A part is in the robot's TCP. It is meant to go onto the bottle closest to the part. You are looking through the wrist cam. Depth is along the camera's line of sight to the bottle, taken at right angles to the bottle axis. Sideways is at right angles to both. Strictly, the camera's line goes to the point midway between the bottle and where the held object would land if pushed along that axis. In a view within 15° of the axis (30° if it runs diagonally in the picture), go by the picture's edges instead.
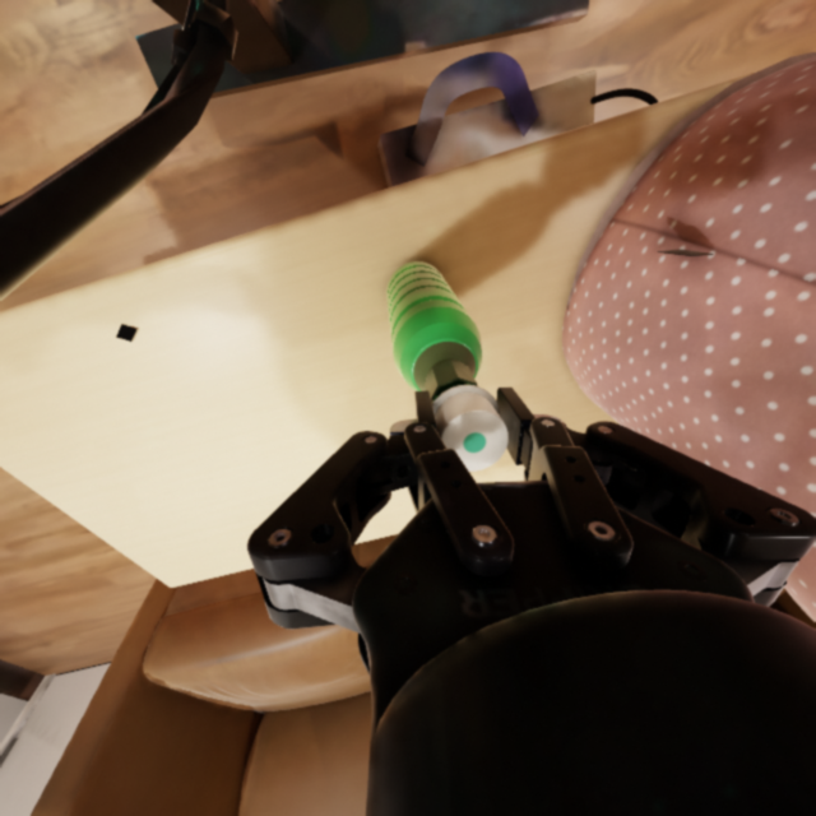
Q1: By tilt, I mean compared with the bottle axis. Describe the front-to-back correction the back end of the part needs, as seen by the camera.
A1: Leaning away from the camera
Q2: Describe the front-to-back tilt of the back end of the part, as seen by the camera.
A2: Leaning toward the camera
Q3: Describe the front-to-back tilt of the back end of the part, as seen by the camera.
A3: Leaning toward the camera
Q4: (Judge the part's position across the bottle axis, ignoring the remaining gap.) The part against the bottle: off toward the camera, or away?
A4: toward the camera
